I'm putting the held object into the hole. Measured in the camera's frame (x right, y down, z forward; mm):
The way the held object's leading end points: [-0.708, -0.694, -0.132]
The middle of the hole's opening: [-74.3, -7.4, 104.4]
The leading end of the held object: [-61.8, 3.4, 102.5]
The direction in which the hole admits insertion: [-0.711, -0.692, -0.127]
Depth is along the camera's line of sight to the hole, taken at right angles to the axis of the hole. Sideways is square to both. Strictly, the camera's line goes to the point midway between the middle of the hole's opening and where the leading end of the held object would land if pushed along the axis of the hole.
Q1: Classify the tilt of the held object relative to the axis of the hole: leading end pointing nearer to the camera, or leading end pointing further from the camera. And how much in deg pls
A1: 0°

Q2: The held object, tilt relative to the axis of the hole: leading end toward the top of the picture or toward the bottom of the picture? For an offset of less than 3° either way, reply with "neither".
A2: neither

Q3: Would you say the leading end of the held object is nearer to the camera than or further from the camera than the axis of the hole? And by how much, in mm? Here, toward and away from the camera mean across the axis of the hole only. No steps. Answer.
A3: Nearer, 4.0 mm
